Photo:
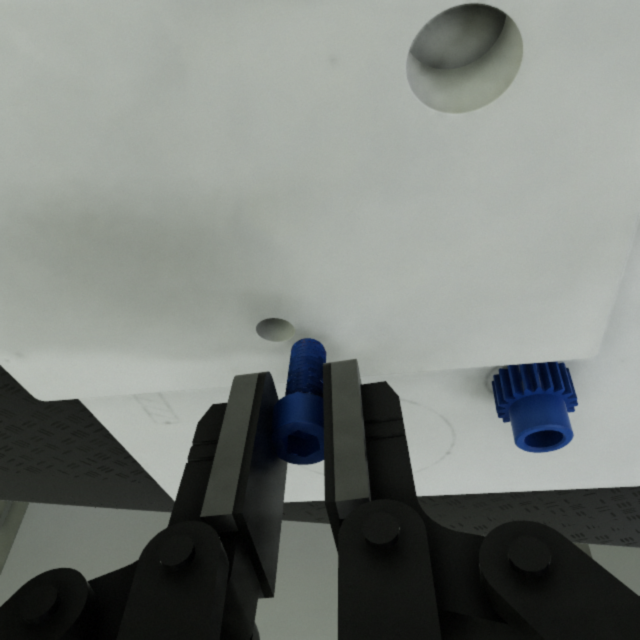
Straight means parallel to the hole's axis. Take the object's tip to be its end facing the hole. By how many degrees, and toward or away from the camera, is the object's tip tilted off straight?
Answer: 13.4 degrees, away from the camera.
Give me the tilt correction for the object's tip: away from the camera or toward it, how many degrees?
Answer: Toward the camera, 13.4°
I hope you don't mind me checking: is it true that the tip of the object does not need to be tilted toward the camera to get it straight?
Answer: No
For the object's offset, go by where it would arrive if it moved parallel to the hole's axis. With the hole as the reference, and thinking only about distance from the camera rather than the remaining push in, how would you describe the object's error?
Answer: Further from the camera than the target
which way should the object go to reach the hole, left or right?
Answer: left
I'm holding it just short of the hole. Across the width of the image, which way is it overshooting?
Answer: To the right.
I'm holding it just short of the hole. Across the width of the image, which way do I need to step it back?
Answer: To the left.
